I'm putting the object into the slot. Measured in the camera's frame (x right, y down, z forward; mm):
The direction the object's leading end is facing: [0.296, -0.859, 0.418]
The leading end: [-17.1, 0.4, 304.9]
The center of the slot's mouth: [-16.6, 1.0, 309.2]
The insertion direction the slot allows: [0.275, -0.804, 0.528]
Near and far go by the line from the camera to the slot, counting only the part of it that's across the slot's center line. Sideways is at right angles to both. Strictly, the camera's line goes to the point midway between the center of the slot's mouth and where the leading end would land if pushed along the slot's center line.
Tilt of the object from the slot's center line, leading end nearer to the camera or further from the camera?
nearer

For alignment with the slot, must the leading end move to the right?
yes

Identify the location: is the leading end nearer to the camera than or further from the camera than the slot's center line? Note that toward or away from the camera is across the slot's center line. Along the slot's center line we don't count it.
nearer
